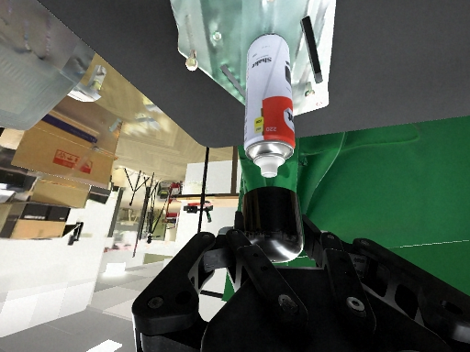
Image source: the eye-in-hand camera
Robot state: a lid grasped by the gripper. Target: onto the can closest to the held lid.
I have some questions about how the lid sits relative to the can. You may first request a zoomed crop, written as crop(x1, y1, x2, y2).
crop(200, 160, 310, 270)
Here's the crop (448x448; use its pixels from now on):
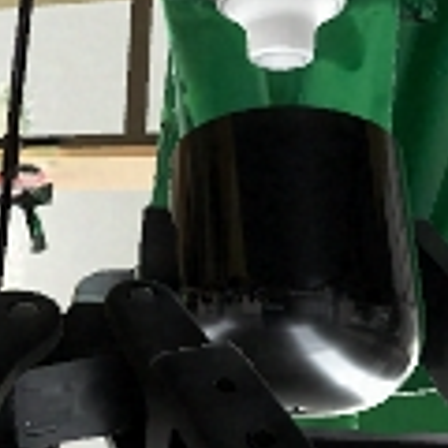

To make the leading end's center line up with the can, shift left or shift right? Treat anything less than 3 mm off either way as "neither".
neither

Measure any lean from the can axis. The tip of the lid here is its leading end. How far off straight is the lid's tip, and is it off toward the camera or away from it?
17°, away from the camera

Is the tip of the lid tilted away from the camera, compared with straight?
Yes

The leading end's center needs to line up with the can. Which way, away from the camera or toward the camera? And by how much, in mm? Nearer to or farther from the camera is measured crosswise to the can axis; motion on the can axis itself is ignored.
Can't tell exactly from this view: probably between 7 mm toward and 6 mm away. I'd look again from closer, or from another side.

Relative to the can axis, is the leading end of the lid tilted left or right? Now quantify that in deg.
2° left

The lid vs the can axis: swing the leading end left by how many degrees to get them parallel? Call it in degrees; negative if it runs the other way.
-2

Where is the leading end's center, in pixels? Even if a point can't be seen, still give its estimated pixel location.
(283, 164)

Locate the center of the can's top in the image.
(280, 61)

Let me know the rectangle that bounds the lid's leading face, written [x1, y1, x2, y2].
[171, 104, 403, 210]

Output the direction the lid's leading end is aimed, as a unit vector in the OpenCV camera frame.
[0.07, -0.82, 0.57]

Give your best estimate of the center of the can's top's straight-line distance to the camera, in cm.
17.9 cm

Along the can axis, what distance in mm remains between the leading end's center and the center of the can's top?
26 mm

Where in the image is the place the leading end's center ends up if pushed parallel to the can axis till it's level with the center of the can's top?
(282, 60)

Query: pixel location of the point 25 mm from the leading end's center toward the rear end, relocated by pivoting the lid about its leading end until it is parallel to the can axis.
(285, 274)

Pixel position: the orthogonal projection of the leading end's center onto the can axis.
(282, 164)
